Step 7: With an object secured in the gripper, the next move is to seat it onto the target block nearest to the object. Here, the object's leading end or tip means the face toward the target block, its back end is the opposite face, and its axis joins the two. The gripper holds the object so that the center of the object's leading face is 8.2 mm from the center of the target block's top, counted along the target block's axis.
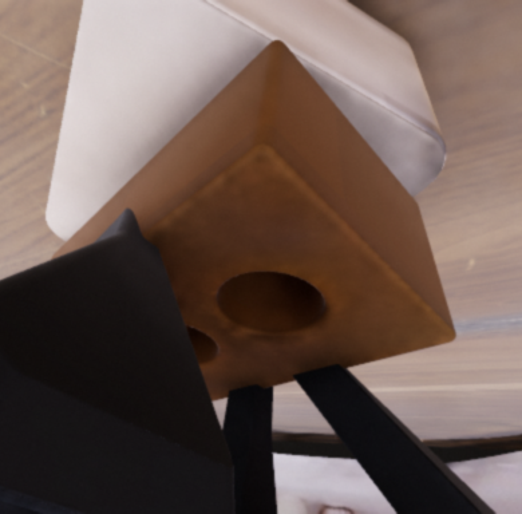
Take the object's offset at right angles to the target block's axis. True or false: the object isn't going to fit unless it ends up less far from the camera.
True

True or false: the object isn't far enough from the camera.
False

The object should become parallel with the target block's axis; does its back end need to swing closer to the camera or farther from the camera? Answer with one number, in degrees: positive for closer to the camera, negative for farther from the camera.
-4

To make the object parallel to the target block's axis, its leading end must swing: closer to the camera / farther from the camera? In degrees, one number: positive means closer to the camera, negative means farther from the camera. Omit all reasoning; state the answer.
4

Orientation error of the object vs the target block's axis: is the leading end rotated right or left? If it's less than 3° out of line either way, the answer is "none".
none

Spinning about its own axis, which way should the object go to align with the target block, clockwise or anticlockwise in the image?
It should go anticlockwise.

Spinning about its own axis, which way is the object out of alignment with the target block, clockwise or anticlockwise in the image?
It's out clockwise.

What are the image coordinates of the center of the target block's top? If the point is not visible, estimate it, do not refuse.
(207, 203)

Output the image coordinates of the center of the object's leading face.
(203, 234)

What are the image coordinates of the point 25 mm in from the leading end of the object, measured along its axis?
(186, 301)

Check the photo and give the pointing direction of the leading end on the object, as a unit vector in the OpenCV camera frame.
[0.18, -0.74, 0.65]

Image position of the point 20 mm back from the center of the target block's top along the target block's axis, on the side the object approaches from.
(195, 255)

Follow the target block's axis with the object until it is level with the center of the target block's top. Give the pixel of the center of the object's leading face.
(207, 214)
